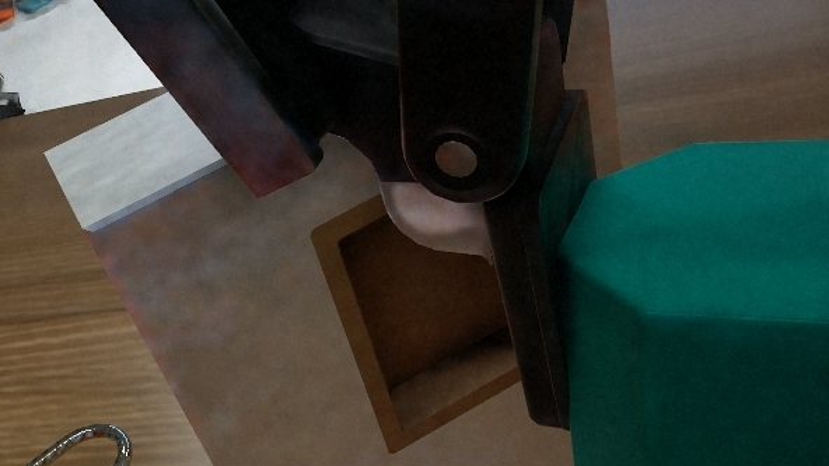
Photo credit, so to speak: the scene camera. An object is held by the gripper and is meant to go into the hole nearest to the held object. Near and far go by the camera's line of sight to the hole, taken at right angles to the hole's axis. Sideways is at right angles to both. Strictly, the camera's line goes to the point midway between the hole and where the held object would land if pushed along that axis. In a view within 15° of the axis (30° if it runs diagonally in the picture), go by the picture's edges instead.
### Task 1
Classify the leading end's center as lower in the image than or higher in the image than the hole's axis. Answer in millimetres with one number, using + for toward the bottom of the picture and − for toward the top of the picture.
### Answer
-13.7
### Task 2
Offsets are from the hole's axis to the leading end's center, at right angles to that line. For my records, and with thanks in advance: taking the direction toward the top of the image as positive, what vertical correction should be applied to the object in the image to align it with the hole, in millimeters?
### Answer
-13.7 mm
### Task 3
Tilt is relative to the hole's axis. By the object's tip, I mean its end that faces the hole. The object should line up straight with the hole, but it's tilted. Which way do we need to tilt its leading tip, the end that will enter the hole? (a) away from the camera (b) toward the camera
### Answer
b
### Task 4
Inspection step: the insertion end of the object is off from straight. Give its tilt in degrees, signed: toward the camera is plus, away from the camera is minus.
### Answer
-7.2°
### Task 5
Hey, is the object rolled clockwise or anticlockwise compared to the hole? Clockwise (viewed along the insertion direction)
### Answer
Clockwise
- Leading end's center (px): (644, 299)
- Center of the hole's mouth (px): (474, 288)
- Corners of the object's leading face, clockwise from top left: (571, 186), (704, 136), (705, 392), (593, 439)
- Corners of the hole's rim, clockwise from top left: (336, 241), (556, 123), (585, 326), (402, 432)
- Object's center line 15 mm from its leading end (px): (723, 354)
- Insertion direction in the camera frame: [-0.39, -0.48, 0.79]
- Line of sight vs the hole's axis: 45.5°
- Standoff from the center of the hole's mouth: 32.2 mm
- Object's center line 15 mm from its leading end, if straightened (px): (732, 358)
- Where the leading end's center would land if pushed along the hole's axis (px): (504, 204)
